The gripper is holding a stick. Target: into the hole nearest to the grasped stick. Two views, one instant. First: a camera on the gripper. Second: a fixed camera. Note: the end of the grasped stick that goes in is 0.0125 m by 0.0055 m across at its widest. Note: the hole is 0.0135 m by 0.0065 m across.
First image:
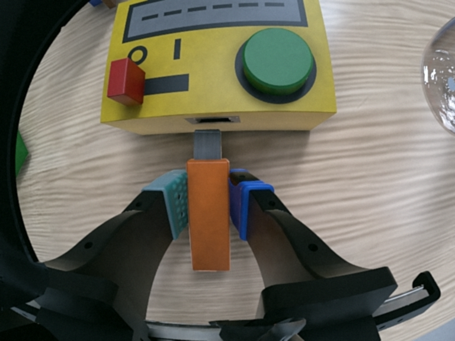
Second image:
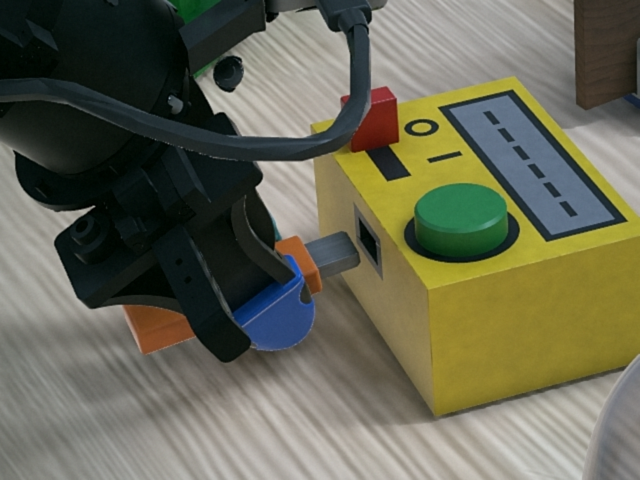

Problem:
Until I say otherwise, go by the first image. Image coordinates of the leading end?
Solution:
(207, 129)
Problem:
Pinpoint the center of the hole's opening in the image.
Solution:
(213, 120)
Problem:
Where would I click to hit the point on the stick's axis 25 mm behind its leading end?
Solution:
(208, 182)
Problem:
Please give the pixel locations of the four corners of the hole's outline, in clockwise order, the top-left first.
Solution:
(195, 119), (228, 117), (230, 121), (199, 122)
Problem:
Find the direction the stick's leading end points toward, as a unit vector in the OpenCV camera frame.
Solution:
[-0.01, -0.99, -0.14]
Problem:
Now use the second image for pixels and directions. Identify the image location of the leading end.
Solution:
(354, 247)
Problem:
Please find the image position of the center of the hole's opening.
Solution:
(368, 241)
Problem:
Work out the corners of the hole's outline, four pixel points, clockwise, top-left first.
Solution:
(359, 218), (375, 242), (377, 263), (360, 240)
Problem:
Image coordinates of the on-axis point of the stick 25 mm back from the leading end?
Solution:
(277, 274)
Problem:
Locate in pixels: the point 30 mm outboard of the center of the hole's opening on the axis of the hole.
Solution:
(274, 264)
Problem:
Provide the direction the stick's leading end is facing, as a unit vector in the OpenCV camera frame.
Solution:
[0.93, -0.33, 0.16]
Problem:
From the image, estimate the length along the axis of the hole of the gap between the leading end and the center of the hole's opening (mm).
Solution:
4
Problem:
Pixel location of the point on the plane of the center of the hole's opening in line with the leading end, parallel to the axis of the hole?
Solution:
(365, 244)
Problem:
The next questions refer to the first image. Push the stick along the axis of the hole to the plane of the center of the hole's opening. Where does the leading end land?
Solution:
(207, 122)
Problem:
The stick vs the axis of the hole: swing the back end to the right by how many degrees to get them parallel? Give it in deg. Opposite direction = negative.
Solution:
-0.6
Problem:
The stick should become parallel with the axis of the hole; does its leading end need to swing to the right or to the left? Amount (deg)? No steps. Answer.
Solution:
0.6° right
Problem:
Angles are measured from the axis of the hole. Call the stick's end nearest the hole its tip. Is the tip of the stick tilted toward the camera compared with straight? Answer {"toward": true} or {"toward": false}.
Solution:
{"toward": true}
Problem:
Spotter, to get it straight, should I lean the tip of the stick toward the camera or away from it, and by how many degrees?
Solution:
Away from the camera, 7.3°
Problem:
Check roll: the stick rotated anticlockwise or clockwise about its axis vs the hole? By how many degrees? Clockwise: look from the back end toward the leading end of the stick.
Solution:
5.6° clockwise
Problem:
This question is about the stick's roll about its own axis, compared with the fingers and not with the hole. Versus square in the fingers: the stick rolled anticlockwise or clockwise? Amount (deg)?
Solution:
1.7° anticlockwise
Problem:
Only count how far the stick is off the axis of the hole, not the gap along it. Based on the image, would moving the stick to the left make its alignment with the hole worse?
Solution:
Yes
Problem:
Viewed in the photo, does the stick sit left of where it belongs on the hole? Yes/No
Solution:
Yes
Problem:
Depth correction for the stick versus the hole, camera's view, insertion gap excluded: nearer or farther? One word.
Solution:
nearer
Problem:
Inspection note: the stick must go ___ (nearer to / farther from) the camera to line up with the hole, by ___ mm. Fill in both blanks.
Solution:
Nearer to, 4 mm
